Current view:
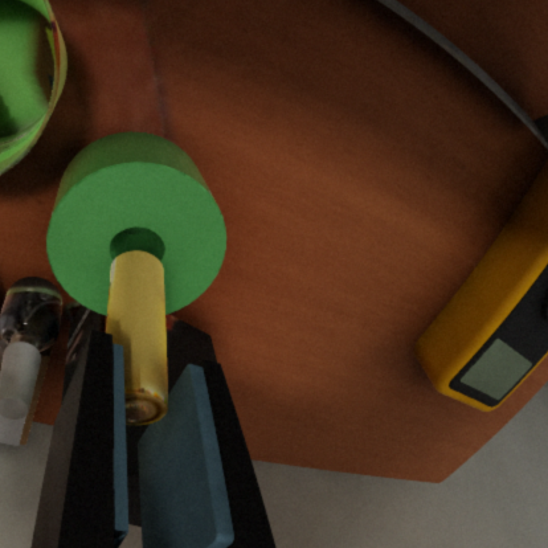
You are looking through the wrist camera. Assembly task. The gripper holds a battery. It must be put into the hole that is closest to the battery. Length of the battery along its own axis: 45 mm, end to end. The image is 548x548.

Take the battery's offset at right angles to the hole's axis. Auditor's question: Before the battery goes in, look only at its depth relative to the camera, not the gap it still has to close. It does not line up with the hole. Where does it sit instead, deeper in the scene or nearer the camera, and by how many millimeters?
Nearer the camera, 3.9 mm

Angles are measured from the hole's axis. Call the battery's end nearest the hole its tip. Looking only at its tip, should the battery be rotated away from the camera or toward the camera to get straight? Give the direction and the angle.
Away from the camera, 9.4°

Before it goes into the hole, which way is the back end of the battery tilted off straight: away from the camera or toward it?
The back end is tilted 9.4° away from the camera.

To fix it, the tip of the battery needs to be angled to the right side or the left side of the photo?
It needs to be angled to the left side.

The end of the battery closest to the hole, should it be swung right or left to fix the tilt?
It should be swung left.

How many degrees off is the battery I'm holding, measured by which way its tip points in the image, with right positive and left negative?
4.6°
